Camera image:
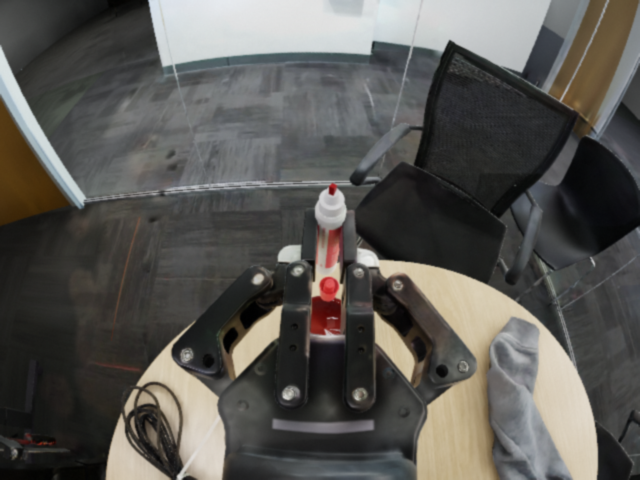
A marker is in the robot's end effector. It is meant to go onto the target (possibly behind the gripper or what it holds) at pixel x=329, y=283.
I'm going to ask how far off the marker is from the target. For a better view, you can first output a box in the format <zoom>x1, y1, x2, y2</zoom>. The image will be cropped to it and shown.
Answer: <zoom>280, 210, 380, 310</zoom>
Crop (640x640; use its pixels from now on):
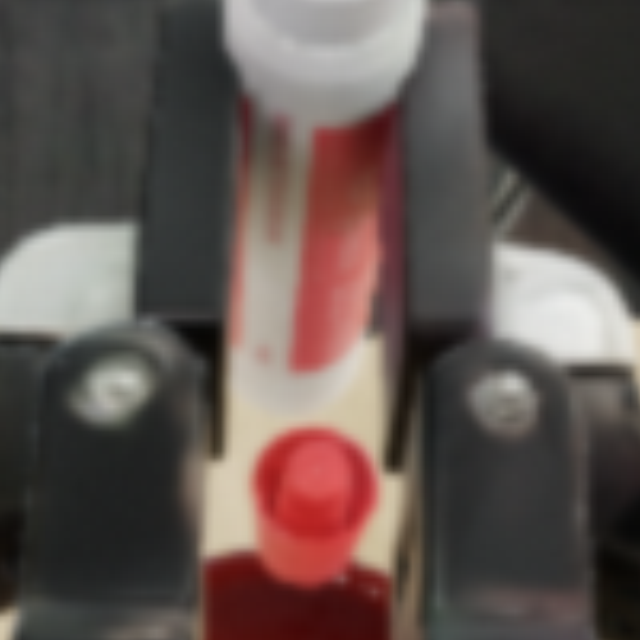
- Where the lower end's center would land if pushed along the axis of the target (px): (274, 469)
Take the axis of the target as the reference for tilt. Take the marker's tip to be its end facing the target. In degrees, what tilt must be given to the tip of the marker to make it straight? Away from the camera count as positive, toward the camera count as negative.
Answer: -9°
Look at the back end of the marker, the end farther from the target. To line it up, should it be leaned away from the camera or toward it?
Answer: Away
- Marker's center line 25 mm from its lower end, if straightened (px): (299, 246)
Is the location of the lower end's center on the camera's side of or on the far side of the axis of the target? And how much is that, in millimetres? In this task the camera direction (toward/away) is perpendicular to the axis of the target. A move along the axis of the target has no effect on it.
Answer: 1 mm to the camera's side
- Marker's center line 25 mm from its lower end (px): (295, 277)
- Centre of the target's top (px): (318, 468)
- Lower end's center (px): (288, 349)
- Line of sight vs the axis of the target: 25 degrees
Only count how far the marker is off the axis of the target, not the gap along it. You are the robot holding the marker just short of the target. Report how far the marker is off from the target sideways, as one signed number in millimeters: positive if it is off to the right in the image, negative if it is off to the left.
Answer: -6 mm
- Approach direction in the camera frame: [-0.04, 0.55, 0.84]
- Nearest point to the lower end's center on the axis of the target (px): (337, 349)
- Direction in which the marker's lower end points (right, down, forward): [-0.02, 0.41, 0.91]
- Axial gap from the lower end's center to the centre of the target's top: 36 mm
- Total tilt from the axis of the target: 9 degrees
